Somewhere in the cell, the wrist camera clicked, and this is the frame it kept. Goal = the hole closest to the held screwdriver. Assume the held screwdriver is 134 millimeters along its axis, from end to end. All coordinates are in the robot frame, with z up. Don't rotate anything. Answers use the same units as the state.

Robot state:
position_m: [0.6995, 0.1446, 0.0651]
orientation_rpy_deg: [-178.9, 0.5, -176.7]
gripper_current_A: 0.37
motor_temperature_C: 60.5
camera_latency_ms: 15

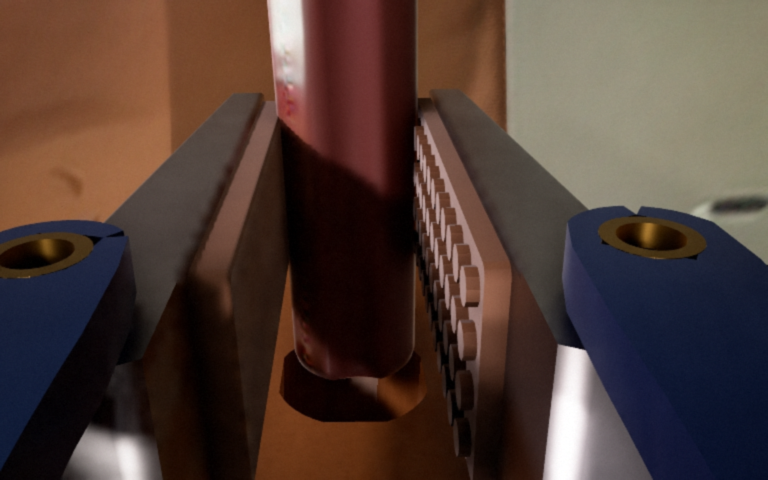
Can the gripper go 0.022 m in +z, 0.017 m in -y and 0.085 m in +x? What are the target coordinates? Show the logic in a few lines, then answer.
Now at [0.6995, 0.1446, 0.0651]
Move by [0.0850, -0.0170, 0.0220]
x: 0.6995 + 0.0850 = 0.7845
y: 0.1446 - 0.0170 = 0.1276
z: 0.0651 + 0.0220 = 0.0871
Answer: [0.7845, 0.1276, 0.0871]
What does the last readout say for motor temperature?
60.5 C
